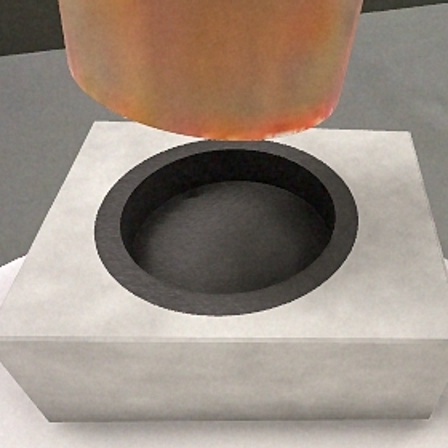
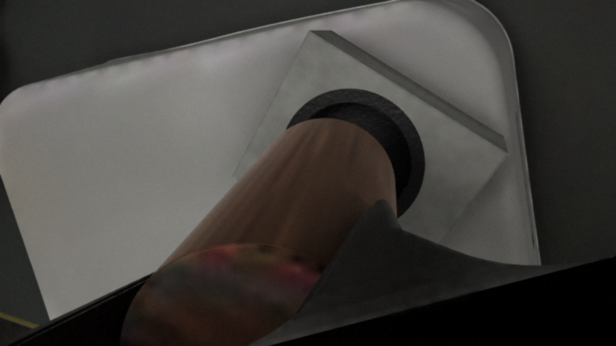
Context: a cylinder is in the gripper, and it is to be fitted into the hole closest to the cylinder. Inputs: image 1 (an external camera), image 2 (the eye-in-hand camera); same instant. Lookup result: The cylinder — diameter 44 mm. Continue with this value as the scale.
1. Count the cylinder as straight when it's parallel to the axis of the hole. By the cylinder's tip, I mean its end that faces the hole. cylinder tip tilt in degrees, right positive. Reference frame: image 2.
-9
